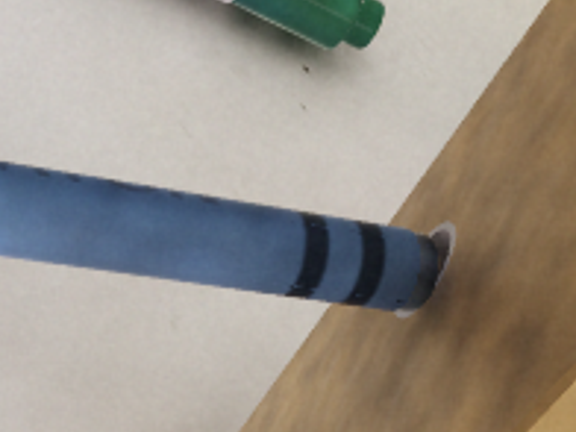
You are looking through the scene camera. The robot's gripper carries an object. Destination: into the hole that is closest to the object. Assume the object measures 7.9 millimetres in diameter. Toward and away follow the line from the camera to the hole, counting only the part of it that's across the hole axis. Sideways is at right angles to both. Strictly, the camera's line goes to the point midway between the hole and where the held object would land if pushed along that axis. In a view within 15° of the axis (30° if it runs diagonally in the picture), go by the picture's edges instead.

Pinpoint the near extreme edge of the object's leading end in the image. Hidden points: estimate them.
x=440, y=280
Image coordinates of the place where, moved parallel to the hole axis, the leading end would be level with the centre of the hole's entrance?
x=435, y=280
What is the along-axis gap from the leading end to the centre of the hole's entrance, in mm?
1.7 mm
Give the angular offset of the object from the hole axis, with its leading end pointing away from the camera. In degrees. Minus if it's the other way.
12
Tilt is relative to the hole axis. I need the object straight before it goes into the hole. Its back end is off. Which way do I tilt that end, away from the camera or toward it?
Away from the camera.
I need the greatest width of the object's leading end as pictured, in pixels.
79 px
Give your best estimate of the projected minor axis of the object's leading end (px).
40 px
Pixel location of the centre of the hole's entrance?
x=424, y=270
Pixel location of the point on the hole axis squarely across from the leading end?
x=409, y=262
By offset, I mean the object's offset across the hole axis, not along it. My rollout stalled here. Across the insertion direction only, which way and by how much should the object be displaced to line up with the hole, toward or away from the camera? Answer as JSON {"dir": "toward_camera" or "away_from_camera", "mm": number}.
{"dir": "away_from_camera", "mm": 4.2}
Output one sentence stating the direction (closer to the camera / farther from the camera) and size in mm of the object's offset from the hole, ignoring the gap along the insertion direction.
The object is 4.2 mm closer to the camera.
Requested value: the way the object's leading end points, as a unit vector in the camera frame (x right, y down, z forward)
[0.94, 0.08, 0.32]
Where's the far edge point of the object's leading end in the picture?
x=401, y=266
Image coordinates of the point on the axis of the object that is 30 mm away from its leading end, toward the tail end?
x=125, y=228
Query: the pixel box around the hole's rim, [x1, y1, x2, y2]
[398, 229, 450, 310]
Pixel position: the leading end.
x=420, y=273
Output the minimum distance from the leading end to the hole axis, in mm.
4.3 mm
